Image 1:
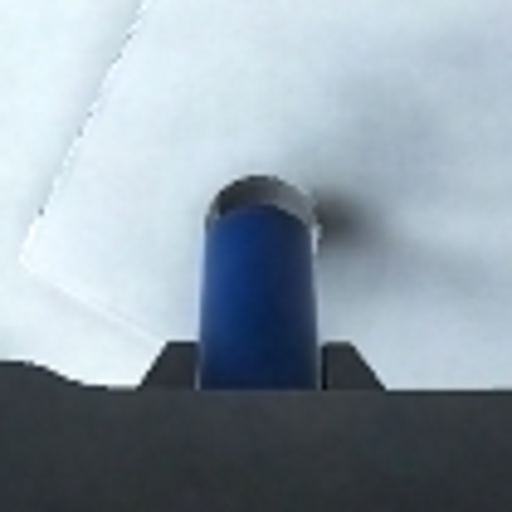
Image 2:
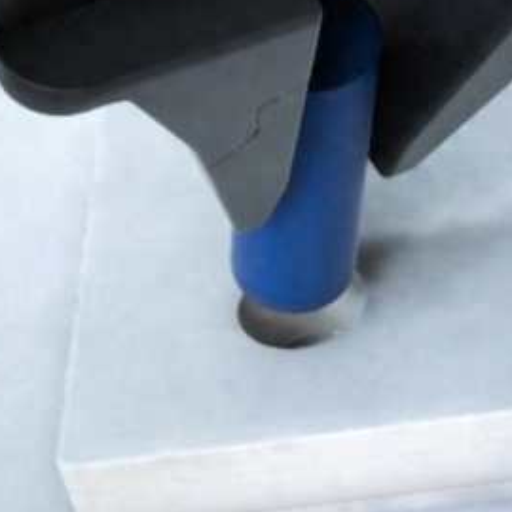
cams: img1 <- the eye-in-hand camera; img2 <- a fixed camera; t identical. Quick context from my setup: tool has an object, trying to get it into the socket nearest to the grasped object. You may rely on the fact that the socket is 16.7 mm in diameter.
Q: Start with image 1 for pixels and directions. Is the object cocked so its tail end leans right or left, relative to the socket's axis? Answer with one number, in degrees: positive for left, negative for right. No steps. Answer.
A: -9

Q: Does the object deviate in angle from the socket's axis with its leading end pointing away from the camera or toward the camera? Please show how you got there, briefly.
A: Leading end at (258, 246)
20 mm back along its center line: (257, 344)
If it were straight, that would be at (245, 296)
The difference has a component of 47.0 px away from the camera
At about 7.11 px/mm, that's 47.0 / 7.11 = 6.6 mm
Its tail end leans asin(6.6 / 20) = 19° that way, so its leading end points toward the camera
=> toward
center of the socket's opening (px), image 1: (261, 230)
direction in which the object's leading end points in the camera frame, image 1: [0.03, -0.57, 0.82]
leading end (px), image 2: (292, 261)
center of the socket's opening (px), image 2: (301, 301)
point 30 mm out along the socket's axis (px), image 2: (253, 124)
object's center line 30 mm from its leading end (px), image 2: (302, 129)
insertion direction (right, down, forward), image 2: [0.18, 0.76, 0.63]
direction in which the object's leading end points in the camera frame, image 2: [-0.06, 0.56, 0.83]
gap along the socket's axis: 7.2 mm
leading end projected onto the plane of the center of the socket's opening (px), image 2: (303, 301)
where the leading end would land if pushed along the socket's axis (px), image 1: (262, 231)

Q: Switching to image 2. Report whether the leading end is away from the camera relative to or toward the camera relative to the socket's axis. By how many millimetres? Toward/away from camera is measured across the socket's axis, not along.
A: toward, 0.2 mm
